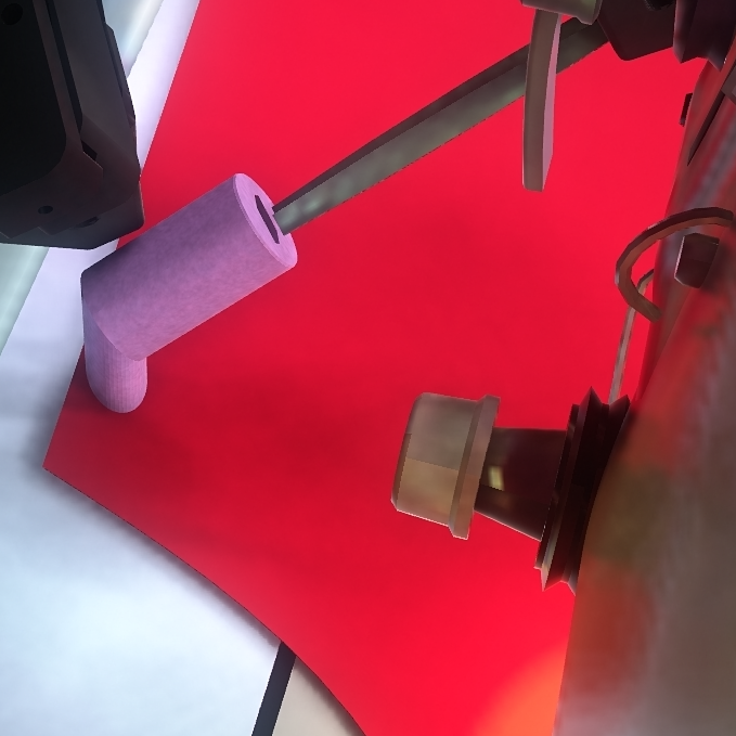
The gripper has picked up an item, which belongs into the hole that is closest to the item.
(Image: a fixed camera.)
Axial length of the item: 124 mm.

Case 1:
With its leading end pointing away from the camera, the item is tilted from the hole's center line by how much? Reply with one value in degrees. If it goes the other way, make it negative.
-8
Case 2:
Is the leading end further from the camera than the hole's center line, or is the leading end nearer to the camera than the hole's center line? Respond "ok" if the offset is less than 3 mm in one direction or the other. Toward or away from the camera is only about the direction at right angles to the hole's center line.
ok
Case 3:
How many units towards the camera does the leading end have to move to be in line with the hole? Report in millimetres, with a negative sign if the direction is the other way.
-2
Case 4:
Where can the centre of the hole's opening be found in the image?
(266, 219)
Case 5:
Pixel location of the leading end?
(276, 222)
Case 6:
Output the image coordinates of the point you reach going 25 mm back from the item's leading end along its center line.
(377, 160)
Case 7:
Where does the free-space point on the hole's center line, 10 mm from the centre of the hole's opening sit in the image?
(305, 195)
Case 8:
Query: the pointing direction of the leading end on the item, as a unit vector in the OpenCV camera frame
[-0.85, 0.51, 0.12]
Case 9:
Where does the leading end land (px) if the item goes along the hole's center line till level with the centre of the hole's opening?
(269, 227)
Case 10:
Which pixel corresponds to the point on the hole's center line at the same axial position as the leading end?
(274, 214)
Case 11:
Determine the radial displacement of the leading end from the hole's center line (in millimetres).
2
